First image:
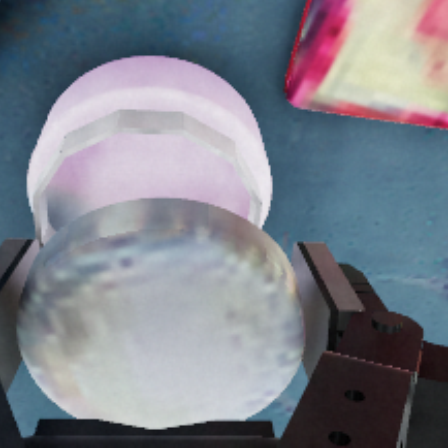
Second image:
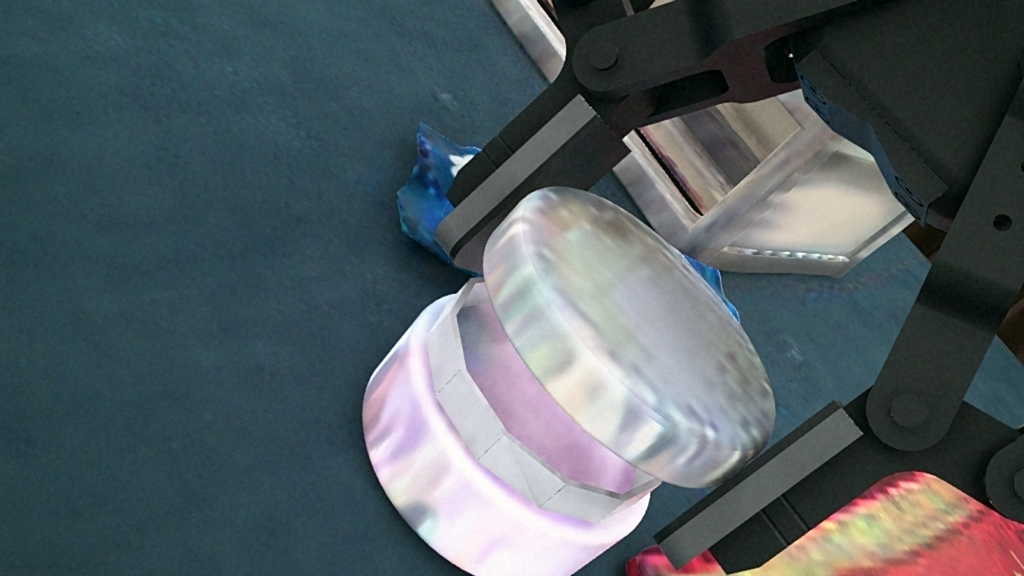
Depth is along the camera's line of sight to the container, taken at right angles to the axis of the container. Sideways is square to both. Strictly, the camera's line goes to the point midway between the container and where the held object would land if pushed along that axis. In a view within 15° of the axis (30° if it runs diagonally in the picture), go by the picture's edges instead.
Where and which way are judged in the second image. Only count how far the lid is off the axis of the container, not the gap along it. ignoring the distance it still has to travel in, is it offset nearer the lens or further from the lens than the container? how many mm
nearer the lens, 9.6 mm

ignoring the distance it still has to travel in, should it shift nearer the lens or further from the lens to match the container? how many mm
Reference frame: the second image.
further from the lens, 9.6 mm

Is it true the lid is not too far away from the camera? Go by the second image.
Yes

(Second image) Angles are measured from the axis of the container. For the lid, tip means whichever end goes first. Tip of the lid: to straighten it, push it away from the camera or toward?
Away

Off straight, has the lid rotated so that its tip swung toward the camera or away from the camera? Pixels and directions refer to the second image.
Toward the camera

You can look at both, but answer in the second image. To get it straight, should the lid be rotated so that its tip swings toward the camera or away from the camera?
Away from the camera

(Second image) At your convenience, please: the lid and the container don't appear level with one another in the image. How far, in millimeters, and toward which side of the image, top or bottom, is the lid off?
Toward the bottom, 2.0 mm

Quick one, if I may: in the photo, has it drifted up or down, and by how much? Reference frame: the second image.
Down, 2.0 mm

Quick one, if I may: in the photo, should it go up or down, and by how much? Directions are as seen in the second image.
Up, 2.0 mm
